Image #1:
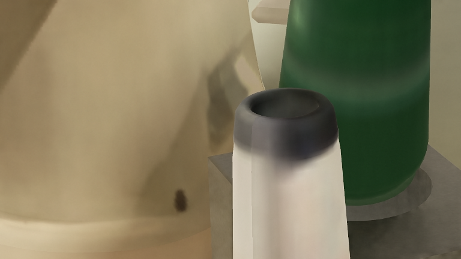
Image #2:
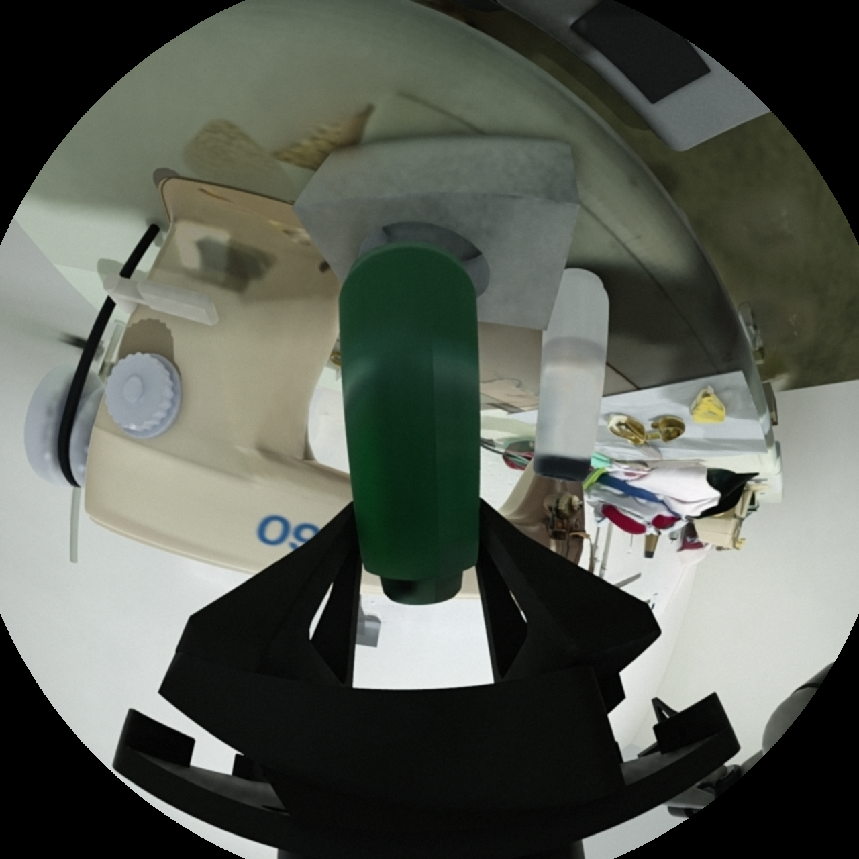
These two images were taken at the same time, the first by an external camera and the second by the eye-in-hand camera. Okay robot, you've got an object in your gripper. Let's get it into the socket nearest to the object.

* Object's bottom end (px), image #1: (348, 160)
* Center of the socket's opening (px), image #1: (352, 184)
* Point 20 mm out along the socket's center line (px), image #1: (352, 133)
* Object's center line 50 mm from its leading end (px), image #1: (357, 46)
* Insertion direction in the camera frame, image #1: [0.03, 0.91, 0.41]
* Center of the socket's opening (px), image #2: (423, 270)
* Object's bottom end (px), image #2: (406, 280)
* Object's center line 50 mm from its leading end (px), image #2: (411, 394)
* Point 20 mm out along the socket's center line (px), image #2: (412, 308)
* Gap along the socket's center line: 6.9 mm
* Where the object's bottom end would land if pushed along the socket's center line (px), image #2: (410, 268)
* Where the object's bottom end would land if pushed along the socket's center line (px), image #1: (348, 177)

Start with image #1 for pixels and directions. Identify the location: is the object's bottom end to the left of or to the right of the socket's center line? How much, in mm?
Left, 1.5 mm

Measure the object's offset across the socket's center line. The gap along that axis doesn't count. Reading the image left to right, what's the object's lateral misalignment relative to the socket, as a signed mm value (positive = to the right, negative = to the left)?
-1.5 mm

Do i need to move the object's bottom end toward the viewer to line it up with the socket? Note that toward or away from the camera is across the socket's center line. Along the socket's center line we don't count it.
Yes

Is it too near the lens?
No

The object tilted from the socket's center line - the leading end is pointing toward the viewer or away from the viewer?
Away

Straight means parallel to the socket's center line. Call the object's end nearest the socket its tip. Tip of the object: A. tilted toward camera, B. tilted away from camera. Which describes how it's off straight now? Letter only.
B

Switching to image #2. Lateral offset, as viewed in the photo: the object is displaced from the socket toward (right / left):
Left

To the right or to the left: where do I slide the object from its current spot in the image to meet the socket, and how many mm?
To the right, 5.3 mm
